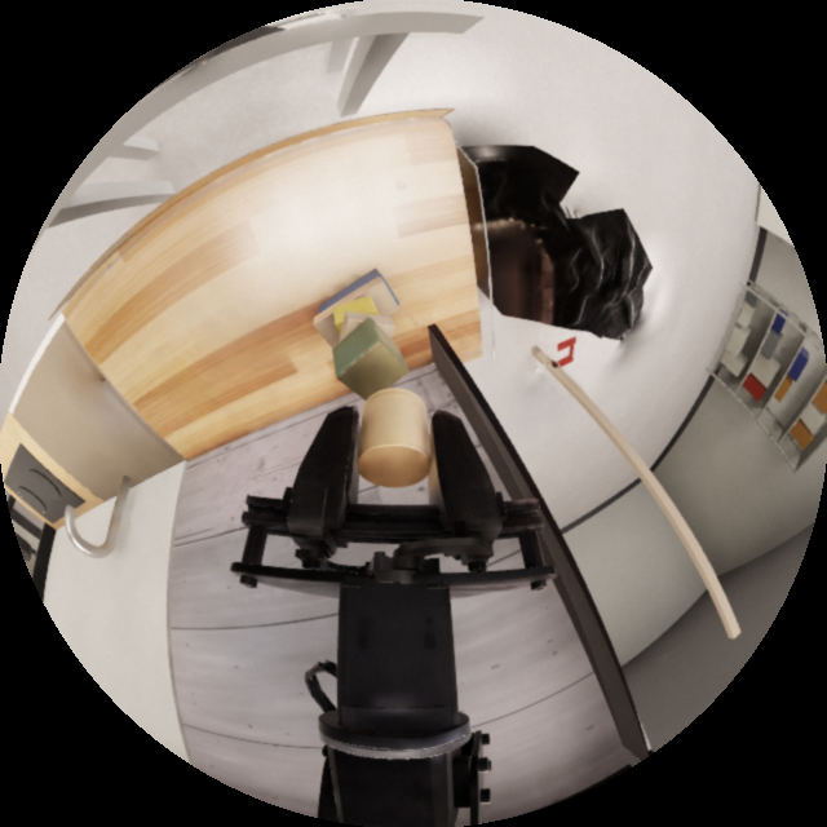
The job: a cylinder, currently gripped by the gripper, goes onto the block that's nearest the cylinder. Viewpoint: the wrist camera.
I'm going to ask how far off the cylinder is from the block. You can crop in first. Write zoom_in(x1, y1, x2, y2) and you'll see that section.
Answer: zoom_in(250, 290, 450, 490)
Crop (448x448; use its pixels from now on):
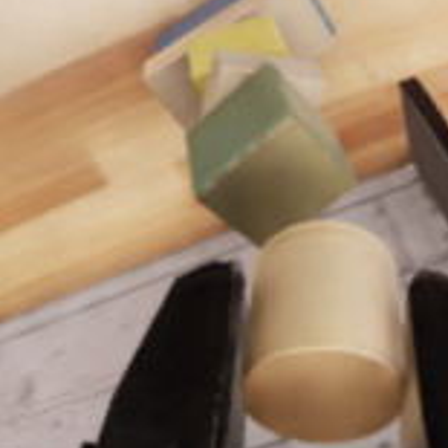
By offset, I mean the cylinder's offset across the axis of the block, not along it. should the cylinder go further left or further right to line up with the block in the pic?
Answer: further left
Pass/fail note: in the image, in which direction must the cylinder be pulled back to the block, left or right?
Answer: Left
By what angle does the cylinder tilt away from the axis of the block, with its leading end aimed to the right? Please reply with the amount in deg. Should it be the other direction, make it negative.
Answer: 15
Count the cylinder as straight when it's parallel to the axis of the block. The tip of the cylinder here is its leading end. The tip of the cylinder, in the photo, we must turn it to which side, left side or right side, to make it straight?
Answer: left
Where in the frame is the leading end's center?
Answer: [325, 273]
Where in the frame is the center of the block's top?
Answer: [278, 190]
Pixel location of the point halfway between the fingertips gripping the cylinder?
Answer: [325, 306]
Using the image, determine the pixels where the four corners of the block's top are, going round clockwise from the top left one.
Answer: [191, 199], [292, 112], [362, 183], [268, 257]
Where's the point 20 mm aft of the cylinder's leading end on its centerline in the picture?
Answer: [324, 353]
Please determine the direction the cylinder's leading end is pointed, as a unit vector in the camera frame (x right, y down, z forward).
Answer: [-0.03, -0.70, 0.71]
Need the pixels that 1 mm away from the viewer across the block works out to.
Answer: 3.4
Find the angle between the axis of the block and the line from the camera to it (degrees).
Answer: 37
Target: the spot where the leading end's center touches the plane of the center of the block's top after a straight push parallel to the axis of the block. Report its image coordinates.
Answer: [292, 186]
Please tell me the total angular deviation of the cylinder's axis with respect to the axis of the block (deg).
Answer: 15
